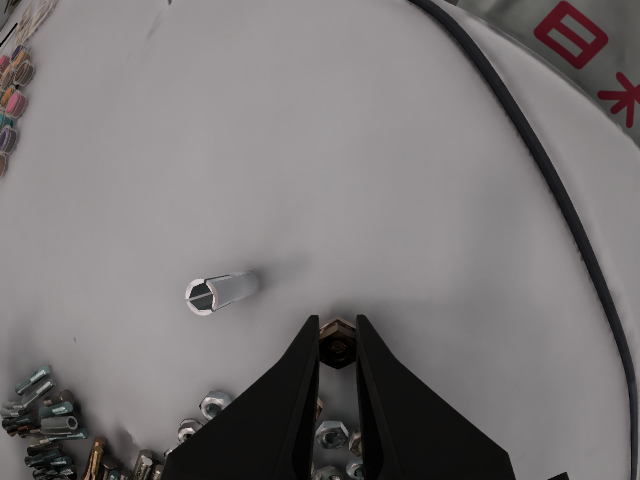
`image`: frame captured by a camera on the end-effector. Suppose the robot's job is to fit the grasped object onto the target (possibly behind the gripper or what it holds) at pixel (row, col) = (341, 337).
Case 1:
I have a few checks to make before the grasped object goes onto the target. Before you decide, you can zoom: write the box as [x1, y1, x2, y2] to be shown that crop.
[290, 280, 390, 380]
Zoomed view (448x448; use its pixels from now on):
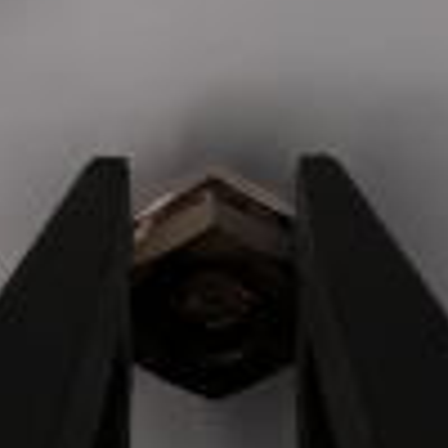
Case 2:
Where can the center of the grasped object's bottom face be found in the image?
[213, 284]
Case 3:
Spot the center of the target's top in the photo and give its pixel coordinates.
[213, 275]
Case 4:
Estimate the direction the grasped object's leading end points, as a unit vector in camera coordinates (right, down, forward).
[0.05, -0.08, 1.00]
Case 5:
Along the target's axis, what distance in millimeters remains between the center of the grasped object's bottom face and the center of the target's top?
1 mm
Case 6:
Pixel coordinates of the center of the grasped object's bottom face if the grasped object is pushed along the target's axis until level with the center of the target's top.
[213, 279]
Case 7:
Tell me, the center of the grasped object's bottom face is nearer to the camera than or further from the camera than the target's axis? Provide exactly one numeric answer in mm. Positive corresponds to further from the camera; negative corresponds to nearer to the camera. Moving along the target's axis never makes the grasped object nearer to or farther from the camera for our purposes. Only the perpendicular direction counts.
0
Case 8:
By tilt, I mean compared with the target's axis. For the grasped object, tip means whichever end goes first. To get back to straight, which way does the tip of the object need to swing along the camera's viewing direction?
Away from the camera
